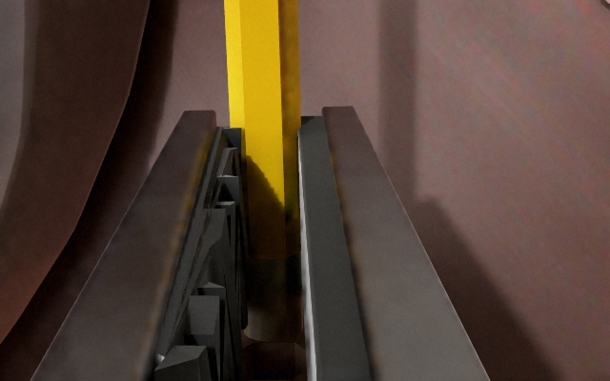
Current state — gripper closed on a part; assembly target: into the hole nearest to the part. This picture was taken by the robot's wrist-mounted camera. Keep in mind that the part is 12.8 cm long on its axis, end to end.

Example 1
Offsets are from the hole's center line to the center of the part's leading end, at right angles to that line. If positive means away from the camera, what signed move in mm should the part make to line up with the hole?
-4 mm

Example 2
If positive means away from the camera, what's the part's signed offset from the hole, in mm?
+4 mm

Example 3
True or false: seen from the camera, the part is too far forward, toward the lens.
False
